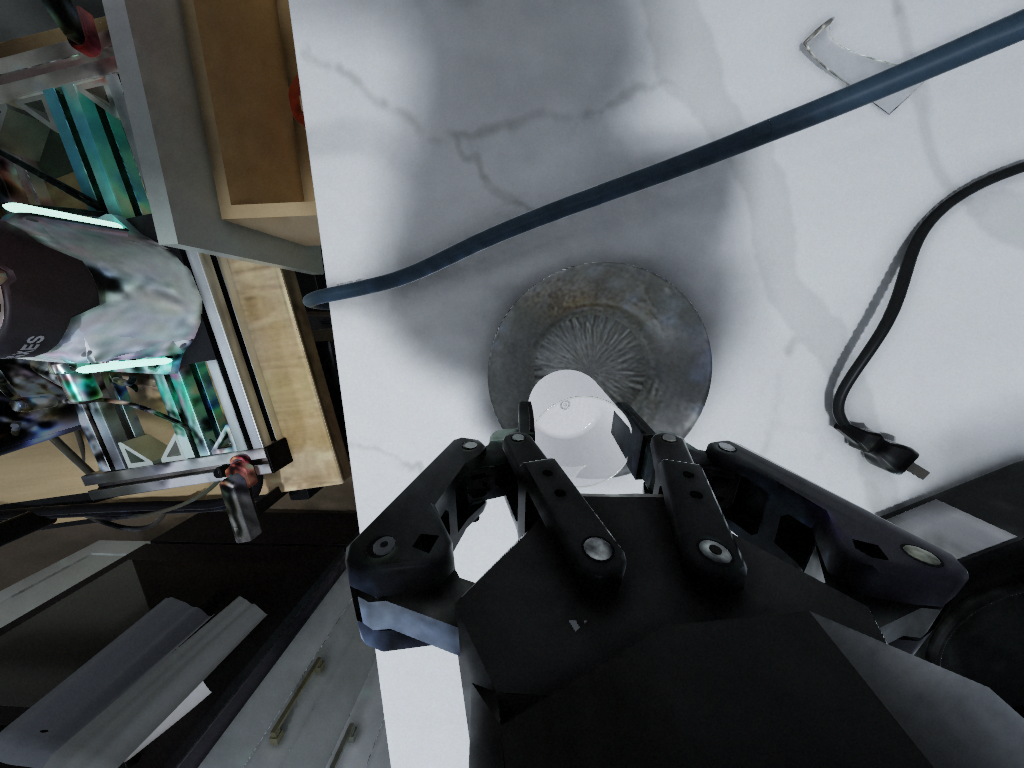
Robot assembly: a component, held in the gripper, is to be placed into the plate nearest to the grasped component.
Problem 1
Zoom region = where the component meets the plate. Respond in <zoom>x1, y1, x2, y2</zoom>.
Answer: <zoom>240, 60, 790, 610</zoom>
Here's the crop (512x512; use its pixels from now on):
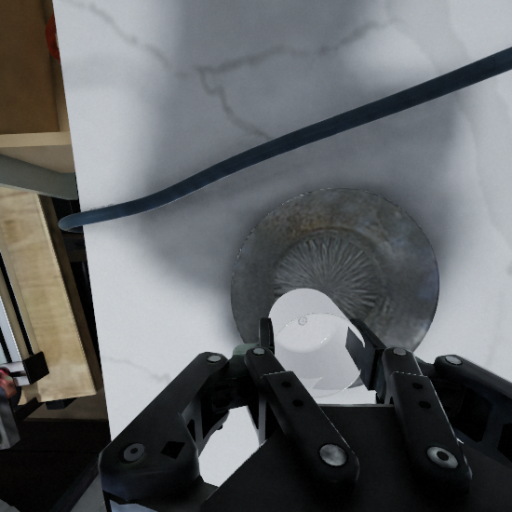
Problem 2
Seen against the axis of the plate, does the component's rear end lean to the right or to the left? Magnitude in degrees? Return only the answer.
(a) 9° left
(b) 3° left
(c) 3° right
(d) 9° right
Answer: c
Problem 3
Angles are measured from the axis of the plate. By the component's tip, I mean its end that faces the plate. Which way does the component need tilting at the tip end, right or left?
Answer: Right
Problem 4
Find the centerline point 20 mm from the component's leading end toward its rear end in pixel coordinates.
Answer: (307, 333)
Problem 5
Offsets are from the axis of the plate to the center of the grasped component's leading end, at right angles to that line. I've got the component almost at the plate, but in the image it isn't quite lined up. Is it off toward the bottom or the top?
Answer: bottom
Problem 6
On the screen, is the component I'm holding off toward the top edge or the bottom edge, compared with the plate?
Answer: bottom
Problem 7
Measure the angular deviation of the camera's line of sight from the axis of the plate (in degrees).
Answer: 16
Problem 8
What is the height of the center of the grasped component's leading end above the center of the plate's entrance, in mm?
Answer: 5
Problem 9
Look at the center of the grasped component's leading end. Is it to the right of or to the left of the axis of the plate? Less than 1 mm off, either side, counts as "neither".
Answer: left
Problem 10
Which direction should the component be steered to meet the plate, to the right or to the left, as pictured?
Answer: It should be steered to the right.
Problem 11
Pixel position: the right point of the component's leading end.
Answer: (336, 320)
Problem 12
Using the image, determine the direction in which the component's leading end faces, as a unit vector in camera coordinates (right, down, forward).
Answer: [0.01, -0.31, 0.95]
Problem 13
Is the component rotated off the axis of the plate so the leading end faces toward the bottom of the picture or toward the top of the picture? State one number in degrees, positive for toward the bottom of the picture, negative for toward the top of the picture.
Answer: -6
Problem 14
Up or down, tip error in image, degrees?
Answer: Up 6°
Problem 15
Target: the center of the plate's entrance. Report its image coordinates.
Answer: (332, 296)
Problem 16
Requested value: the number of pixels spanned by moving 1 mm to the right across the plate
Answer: 1.6
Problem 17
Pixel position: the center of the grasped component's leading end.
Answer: (302, 320)
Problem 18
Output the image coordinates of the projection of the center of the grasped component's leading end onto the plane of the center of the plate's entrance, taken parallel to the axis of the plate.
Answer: (301, 318)
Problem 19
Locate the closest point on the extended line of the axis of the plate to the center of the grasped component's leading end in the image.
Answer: (333, 297)
